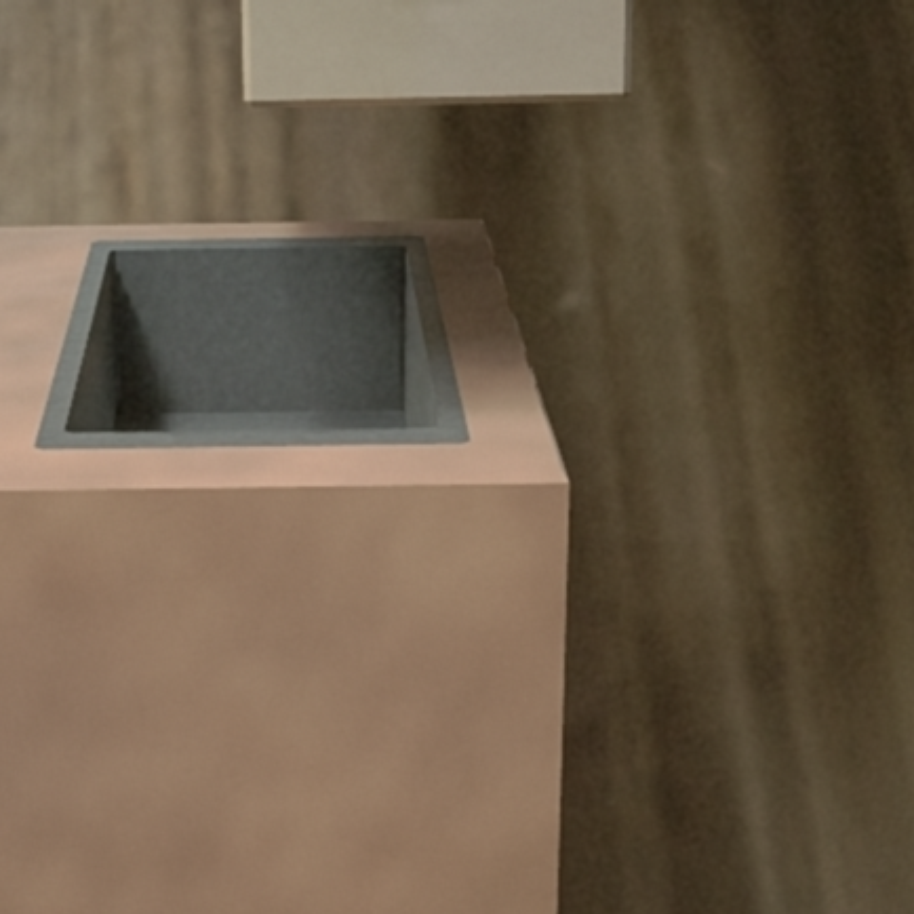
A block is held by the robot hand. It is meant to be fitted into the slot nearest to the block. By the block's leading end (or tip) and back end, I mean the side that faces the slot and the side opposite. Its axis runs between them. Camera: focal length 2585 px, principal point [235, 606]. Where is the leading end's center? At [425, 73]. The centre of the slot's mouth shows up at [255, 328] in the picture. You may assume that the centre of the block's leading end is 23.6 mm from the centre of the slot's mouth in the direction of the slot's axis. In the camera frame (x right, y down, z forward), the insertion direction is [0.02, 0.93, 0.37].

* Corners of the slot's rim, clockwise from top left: [109, 250], [405, 245], [441, 427], [63, 433]
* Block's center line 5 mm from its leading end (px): [425, 15]
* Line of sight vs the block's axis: 85.6°
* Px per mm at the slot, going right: 10.8
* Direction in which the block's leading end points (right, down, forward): [0.02, 0.96, 0.28]
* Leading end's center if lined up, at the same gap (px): [250, 71]
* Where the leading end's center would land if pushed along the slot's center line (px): [423, 332]
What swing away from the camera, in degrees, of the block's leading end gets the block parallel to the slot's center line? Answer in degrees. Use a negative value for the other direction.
5.5
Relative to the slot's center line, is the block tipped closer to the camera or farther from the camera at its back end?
Farther
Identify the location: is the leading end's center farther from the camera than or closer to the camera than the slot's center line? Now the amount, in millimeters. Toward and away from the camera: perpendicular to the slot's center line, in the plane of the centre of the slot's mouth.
Closer, 2.1 mm
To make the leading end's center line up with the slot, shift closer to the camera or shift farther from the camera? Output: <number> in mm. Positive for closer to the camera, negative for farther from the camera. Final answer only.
-2.1
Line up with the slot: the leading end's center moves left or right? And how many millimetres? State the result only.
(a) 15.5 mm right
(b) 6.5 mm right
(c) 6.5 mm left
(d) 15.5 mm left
d
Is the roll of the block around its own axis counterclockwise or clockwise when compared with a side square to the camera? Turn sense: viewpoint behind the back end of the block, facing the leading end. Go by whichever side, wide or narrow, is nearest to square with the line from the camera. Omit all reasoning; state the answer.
Counterclockwise
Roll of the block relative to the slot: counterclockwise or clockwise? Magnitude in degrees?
Clockwise, 1.5°
